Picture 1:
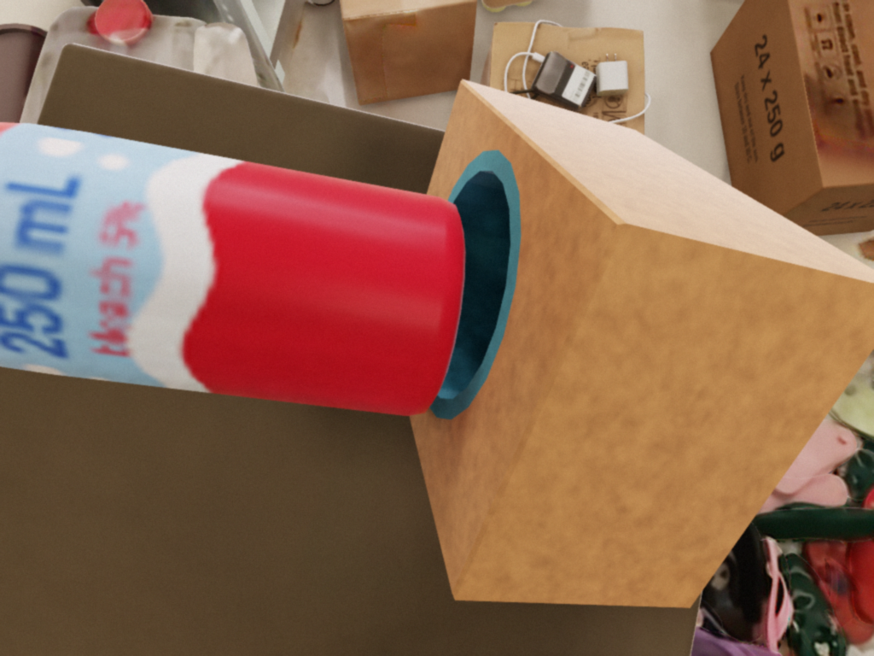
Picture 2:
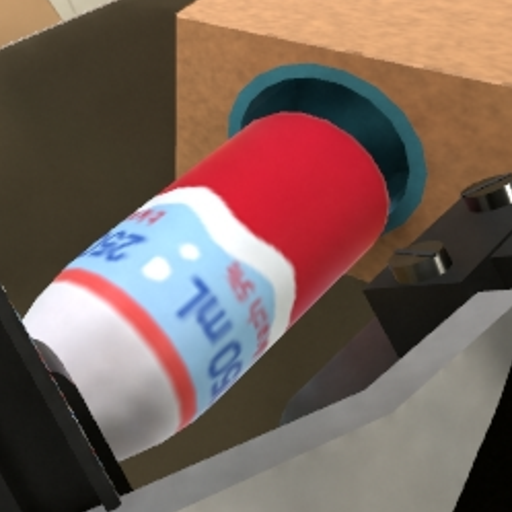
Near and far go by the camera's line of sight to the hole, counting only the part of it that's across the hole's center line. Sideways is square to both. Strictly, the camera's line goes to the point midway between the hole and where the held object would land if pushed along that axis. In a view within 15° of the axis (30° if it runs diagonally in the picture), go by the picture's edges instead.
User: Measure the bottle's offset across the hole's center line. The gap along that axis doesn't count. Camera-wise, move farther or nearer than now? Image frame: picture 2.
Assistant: Nearer
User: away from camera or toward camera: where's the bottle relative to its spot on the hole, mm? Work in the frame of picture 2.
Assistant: away from camera, 4.9 mm
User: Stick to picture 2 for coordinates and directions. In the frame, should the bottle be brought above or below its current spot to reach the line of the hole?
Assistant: Above
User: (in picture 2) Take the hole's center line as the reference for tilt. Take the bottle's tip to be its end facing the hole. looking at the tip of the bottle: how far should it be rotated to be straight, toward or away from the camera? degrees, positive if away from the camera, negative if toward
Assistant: +6°
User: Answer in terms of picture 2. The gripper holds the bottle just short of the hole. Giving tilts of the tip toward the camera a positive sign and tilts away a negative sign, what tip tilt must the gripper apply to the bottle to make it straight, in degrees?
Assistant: -6°
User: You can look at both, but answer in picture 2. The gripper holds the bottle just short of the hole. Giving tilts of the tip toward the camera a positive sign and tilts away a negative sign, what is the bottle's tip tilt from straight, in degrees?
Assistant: +6°
